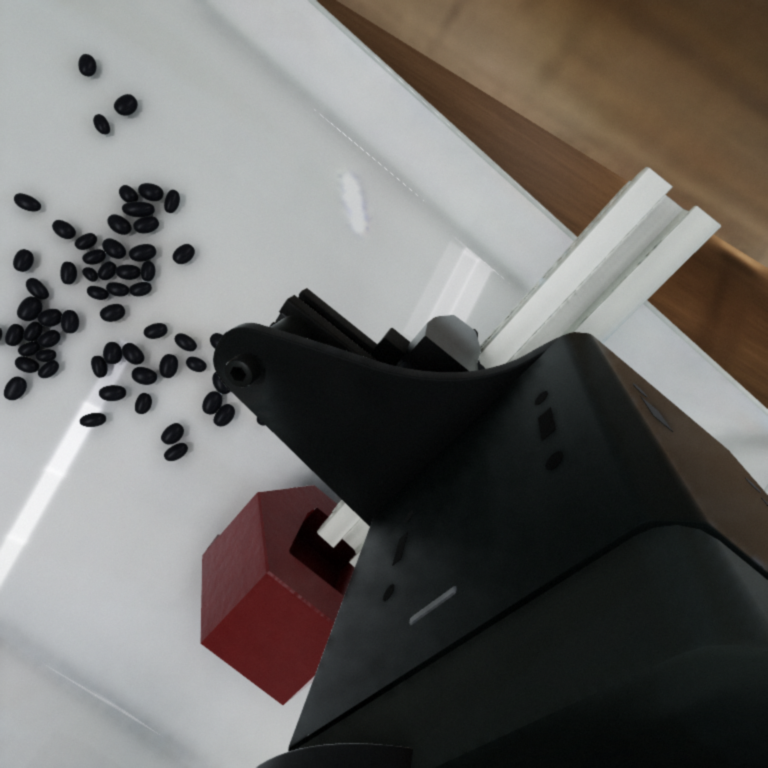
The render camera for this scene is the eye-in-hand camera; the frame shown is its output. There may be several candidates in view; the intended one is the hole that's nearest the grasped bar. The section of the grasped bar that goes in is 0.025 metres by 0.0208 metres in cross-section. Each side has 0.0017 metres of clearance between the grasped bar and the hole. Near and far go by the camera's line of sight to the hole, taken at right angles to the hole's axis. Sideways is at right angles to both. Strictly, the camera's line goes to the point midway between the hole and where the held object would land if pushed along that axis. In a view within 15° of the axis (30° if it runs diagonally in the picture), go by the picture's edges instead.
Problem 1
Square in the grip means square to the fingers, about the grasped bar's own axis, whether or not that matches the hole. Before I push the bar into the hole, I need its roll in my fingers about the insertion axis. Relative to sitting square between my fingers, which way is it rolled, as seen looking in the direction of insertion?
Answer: Clockwise

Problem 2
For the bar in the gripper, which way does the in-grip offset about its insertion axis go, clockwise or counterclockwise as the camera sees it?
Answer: clockwise

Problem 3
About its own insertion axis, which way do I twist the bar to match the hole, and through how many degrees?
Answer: Counterclockwise, through 8 degrees.

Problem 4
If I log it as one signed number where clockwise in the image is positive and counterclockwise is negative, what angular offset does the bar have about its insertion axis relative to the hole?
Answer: 8°

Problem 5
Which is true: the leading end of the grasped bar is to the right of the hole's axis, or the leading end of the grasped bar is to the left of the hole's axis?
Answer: right

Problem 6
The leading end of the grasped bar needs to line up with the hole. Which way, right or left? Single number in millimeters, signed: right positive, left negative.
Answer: -2.5

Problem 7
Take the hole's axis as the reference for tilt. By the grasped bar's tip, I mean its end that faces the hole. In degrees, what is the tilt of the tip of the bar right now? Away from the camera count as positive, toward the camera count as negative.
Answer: +5°

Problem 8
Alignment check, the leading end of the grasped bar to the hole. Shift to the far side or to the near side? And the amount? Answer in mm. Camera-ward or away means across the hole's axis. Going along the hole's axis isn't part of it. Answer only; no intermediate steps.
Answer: 2.3 mm to the near side

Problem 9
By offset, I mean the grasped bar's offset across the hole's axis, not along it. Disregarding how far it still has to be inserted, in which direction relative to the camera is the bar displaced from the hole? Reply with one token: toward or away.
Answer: away

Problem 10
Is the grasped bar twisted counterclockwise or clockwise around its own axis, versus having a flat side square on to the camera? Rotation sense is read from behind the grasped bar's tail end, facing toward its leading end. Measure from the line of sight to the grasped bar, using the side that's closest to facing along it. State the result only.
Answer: counterclockwise

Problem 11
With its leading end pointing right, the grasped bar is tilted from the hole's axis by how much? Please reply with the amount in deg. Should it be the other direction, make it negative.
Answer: 1

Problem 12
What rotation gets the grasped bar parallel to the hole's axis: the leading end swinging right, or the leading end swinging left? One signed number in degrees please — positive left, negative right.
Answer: 1

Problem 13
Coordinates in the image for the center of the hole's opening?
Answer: (330, 548)

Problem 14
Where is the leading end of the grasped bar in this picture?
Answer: (354, 536)

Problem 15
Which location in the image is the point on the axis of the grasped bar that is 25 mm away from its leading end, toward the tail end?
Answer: (403, 484)

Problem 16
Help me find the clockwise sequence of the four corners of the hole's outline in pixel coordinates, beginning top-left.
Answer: (312, 503), (365, 546), (352, 603), (288, 551)

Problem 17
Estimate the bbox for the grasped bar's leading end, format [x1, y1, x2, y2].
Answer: [314, 497, 388, 582]

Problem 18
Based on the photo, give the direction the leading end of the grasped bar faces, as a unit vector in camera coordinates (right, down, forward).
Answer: [-0.61, 0.73, 0.31]

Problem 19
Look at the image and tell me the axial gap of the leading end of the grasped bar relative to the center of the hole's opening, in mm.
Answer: 7.9

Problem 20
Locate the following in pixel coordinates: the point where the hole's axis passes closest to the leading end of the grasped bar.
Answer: (346, 532)

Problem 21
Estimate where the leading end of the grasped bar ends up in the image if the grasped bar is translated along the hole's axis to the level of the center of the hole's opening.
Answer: (338, 551)
